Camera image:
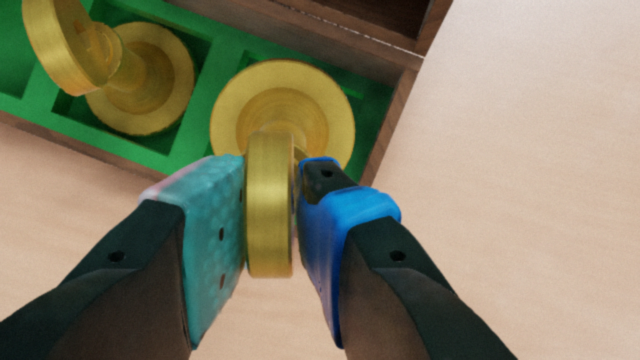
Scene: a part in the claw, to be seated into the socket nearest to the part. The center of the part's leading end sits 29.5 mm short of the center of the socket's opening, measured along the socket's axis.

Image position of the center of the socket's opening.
(280, 132)
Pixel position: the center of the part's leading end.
(283, 128)
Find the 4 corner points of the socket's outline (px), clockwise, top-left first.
(244, 48), (365, 94), (318, 216), (197, 169)
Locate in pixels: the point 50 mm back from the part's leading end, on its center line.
(274, 188)
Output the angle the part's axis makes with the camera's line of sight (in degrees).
14°
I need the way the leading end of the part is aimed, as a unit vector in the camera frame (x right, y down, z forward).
[-0.02, -0.33, 0.95]
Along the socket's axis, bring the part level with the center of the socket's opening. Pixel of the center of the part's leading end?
(292, 137)
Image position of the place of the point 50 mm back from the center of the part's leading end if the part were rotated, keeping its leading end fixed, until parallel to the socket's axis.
(258, 103)
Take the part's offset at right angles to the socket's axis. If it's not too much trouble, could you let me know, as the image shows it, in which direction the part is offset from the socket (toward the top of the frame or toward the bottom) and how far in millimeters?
Toward the bottom of the frame, 1.8 mm
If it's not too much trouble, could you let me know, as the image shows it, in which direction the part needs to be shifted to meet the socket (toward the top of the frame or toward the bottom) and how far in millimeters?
Toward the top of the frame, 1.8 mm
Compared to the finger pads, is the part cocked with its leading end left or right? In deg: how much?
0°
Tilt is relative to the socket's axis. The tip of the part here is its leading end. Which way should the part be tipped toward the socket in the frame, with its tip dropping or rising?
dropping
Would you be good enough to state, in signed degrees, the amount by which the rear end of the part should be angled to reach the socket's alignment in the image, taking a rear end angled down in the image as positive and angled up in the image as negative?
-20°
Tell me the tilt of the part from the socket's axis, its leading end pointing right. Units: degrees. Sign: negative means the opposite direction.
-3
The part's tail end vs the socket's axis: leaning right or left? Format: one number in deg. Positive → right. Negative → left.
3
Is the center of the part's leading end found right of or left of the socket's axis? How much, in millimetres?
right, 3.7 mm
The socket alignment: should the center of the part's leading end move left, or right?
left
